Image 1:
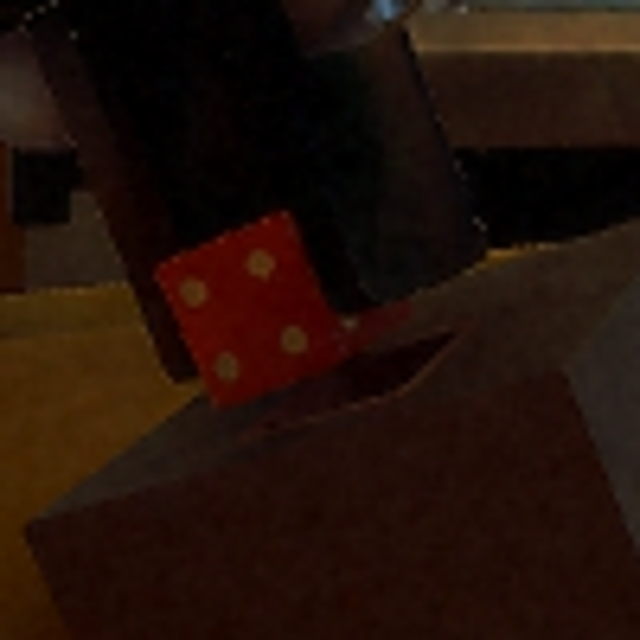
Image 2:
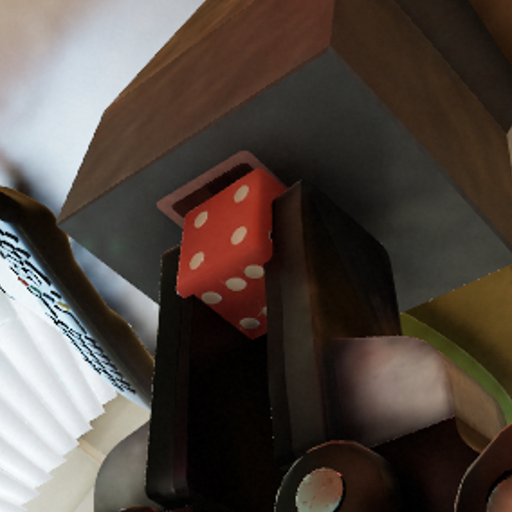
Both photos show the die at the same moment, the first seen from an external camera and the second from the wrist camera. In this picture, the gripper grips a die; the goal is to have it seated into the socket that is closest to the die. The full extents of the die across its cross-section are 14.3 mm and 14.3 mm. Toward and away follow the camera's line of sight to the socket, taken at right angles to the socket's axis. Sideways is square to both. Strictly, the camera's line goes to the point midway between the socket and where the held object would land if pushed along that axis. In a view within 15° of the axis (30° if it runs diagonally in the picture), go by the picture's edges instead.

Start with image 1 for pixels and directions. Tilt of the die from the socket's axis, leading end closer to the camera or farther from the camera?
closer

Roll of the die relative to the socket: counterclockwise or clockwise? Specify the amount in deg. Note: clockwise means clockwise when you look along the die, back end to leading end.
0.3° counterclockwise

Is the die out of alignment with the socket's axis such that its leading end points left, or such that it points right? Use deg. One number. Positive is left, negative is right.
-0.7

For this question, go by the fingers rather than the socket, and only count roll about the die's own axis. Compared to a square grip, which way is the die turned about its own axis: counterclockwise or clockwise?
counterclockwise

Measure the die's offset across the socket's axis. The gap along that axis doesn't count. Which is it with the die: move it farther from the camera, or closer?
Move it closer to the camera, 1.7 mm.

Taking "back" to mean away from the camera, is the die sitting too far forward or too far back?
too far back

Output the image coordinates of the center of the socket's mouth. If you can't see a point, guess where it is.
(365, 376)

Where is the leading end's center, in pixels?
(320, 362)

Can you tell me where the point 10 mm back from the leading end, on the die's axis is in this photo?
(277, 264)

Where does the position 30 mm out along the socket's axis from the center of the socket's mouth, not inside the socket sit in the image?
(239, 76)

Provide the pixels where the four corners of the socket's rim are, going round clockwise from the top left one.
(256, 432), (336, 365), (466, 325), (399, 390)

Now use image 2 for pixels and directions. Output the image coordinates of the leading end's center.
(255, 217)

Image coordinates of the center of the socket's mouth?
(241, 216)

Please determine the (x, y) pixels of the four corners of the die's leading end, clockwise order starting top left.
(182, 213), (259, 163), (328, 220), (252, 264)

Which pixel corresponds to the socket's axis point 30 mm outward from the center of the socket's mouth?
(204, 391)

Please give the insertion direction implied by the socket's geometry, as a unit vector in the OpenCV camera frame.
[0.16, -0.64, 0.75]

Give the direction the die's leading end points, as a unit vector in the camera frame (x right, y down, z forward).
[0.05, -0.66, 0.75]

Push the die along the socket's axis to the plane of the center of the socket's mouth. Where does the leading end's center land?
(258, 204)

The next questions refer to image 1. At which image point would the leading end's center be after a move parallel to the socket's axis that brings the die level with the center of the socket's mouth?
(331, 388)

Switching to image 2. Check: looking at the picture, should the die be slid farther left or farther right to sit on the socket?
Farther left

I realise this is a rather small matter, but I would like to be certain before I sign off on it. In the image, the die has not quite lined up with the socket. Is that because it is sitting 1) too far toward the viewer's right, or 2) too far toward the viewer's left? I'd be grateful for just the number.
1
